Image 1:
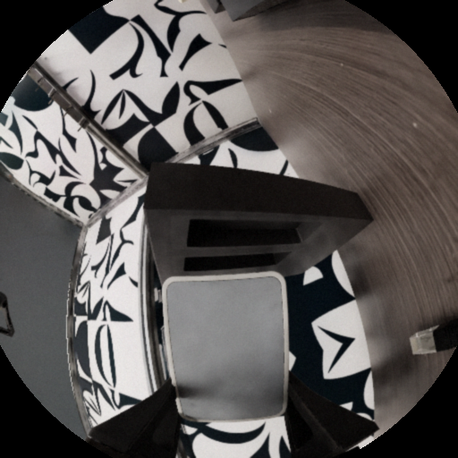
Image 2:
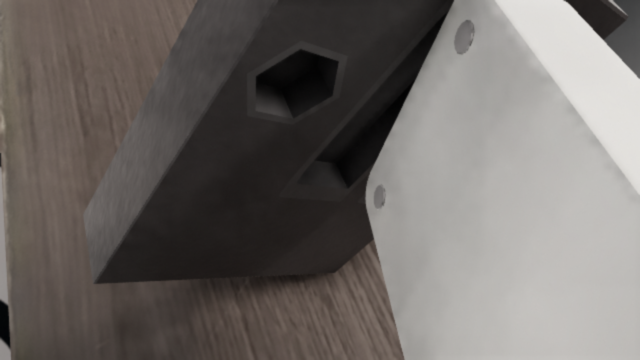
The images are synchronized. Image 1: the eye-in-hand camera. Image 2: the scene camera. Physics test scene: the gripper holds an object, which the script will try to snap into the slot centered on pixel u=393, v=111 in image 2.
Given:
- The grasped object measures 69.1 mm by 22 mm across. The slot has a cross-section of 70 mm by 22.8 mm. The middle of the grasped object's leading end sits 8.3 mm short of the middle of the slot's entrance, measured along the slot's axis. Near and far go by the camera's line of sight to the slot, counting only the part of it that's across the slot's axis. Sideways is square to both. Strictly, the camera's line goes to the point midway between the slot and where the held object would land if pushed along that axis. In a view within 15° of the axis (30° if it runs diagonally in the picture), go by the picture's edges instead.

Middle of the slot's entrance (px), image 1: [239, 262]
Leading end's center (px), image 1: [223, 275]
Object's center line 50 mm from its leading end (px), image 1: [228, 353]
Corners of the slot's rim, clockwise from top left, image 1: [184, 257], [291, 251], [276, 264], [183, 271]
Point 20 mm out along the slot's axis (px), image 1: [245, 292]
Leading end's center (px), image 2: [442, 103]
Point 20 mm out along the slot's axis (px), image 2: [425, 167]
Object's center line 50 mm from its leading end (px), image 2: [518, 263]
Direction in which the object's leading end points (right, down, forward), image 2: [-0.13, -0.72, 0.68]
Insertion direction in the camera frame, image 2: [-0.35, -0.79, 0.50]
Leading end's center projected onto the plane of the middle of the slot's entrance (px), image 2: [427, 80]
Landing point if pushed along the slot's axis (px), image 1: [221, 262]

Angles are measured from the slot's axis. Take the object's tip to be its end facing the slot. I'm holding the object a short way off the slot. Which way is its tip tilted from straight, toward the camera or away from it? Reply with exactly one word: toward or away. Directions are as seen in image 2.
away

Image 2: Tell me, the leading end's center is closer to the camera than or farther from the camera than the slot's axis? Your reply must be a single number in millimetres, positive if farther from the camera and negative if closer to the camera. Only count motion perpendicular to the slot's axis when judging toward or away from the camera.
-3.7

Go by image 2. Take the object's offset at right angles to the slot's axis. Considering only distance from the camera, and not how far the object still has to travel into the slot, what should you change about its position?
Move it farther from the camera

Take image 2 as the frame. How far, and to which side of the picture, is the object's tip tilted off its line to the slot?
6° to the right

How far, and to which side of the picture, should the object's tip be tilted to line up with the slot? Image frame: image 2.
6° to the left

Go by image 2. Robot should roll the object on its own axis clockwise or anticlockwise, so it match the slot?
clockwise

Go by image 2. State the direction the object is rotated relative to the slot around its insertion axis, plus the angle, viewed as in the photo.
counterclockwise, 18°

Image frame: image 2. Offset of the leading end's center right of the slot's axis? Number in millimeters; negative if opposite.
12.1

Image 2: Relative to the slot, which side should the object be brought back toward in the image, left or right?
Left
